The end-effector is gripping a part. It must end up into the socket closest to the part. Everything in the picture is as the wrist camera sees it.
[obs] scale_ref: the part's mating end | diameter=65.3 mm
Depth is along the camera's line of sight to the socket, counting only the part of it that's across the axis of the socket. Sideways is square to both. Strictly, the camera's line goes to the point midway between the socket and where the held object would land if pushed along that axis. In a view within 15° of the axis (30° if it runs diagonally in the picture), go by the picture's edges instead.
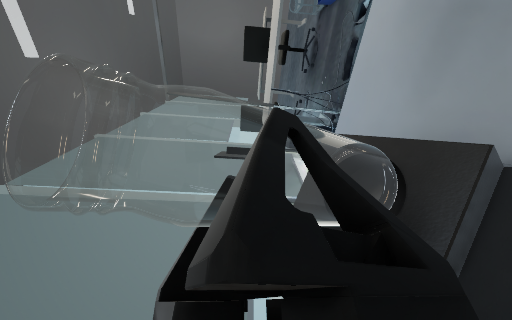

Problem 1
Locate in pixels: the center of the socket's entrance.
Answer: (358, 190)
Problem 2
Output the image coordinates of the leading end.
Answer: (354, 183)
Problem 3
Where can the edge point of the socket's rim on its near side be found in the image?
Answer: (399, 213)
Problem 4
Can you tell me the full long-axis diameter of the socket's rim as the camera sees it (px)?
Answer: 84 px
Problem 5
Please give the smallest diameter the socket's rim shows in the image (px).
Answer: 77 px
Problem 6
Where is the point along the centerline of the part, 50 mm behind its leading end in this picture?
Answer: (307, 175)
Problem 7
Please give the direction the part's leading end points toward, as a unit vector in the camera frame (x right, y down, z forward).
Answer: [0.87, 0.17, 0.46]
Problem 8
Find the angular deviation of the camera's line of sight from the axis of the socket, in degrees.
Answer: 32.1°
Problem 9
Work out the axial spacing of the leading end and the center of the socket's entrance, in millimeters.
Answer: 8.6 mm
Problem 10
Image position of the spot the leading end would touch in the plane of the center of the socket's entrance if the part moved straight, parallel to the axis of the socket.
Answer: (359, 186)
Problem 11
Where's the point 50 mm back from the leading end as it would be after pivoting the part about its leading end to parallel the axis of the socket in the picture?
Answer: (314, 161)
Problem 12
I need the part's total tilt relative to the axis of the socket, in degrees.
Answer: 12.5°
